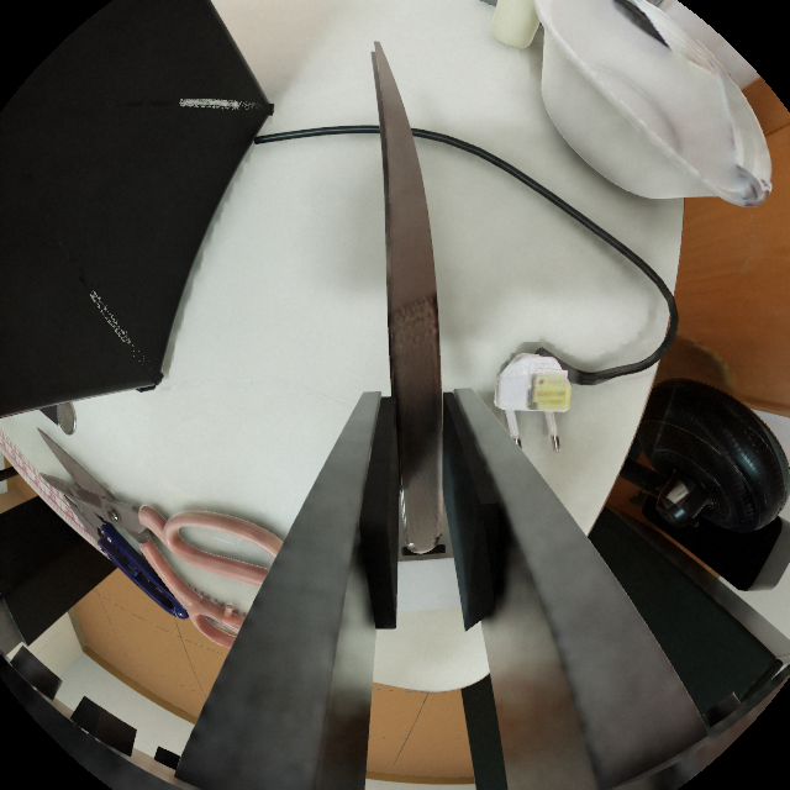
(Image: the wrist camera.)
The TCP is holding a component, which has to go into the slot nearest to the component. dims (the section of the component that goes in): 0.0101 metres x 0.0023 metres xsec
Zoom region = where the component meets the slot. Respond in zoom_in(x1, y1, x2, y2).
zoom_in(340, 430, 550, 640)
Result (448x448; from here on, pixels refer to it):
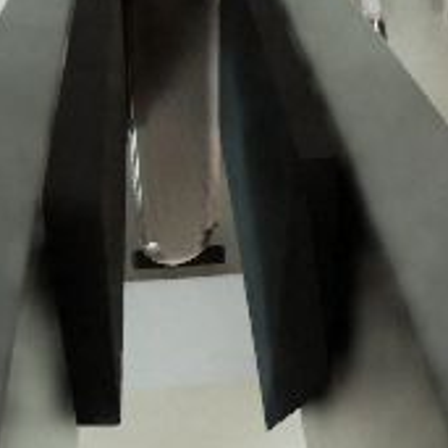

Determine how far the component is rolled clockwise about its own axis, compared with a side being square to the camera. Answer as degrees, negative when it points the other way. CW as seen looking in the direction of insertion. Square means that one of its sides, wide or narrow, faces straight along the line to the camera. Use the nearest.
-19

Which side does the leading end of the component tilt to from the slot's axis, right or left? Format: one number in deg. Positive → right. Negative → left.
1

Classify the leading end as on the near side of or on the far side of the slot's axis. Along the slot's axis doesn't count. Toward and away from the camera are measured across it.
near side

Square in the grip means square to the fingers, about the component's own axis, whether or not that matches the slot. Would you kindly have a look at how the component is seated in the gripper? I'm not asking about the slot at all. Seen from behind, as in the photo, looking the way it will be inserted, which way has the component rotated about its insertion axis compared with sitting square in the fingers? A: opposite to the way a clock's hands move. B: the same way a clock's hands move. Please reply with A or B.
A

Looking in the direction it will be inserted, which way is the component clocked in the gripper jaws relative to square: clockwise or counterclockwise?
Counterclockwise

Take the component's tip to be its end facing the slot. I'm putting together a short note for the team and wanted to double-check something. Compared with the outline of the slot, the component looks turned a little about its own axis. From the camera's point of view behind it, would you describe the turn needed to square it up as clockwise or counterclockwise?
Clockwise

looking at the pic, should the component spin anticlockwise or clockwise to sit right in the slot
clockwise

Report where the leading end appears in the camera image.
(179, 263)

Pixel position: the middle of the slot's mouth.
(179, 257)

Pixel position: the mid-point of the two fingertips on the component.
(168, 24)

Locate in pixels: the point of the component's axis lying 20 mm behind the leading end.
(171, 112)

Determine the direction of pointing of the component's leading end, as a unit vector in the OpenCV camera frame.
[0.08, 0.99, 0.12]

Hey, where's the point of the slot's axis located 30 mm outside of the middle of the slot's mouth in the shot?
(171, 36)

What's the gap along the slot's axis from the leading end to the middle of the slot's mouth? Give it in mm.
3 mm

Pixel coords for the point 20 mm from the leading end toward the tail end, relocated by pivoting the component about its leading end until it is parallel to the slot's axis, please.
(174, 113)

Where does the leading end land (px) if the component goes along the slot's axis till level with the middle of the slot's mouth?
(180, 281)
